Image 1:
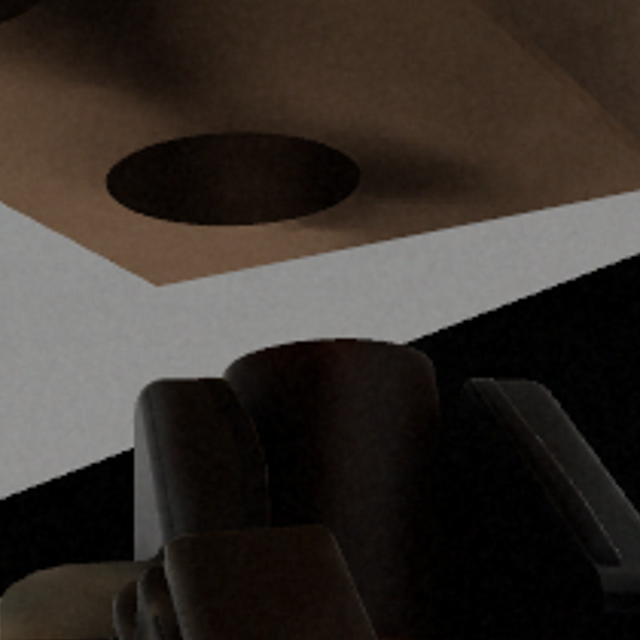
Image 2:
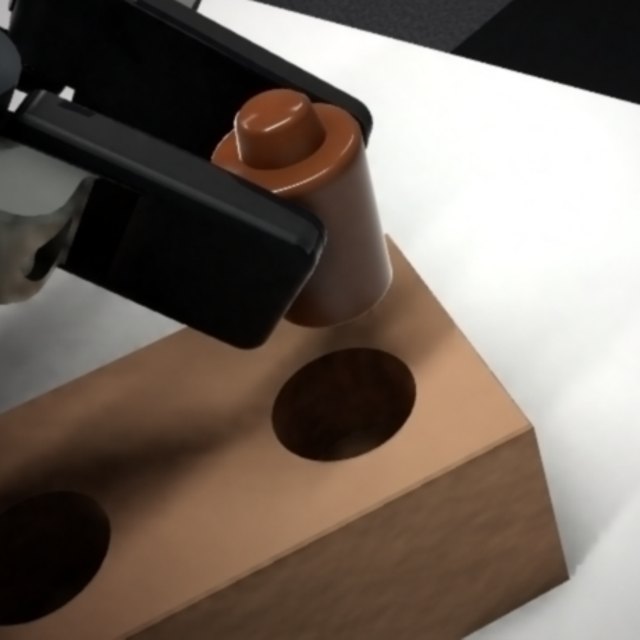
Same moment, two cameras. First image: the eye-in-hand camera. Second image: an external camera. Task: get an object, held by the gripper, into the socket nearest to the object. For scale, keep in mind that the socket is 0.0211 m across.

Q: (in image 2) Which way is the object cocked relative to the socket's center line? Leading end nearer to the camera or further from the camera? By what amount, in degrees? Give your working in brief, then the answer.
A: Leading end at x=333, y=286
20 mm back along its center line: x=292, y=171
If it were straight, that would be at x=292, y=173
The difference has a component of 2.2 px further from the camera
At about 4.5 px/mm, that's 2.2 / 4.5 = 0.5 mm
Its back end leans asin(0.5 / 20) = 1° that way, so its leading end points nearer to the camera
Final answer: nearer, 1°
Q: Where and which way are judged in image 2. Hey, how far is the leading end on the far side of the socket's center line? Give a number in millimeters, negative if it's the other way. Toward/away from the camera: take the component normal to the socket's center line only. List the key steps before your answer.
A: Image 2: leading end at x=333, y=286, socket at x=343, y=402
Image 1: leading end at x=326, y=369, socket at x=232, y=181
Let g be the gap along the axis, d the offset away from image 2's camera, and s the offset to the right in image 2
s ≈ 4.2 mm
In image 2 it looks 15.3 mm out along the axis: 0.7 g + 0.71 d - 0.01 s = 15.3
In image 1 it looks 15.4 mm out along the axis: 0.93 g - 0.13 d + 0.35 s = 15.4
Solving: g = 15.8 mm, d = 6.0 mm
Final answer: 6.0
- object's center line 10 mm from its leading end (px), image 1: x=336, y=492
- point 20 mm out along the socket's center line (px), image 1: x=240, y=415
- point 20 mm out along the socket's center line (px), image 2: x=305, y=301
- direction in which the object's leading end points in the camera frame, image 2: [0.20, 0.76, 0.62]
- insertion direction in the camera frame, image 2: [0.20, 0.74, 0.64]
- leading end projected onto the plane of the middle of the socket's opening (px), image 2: x=360, y=364
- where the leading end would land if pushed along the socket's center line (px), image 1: x=317, y=187
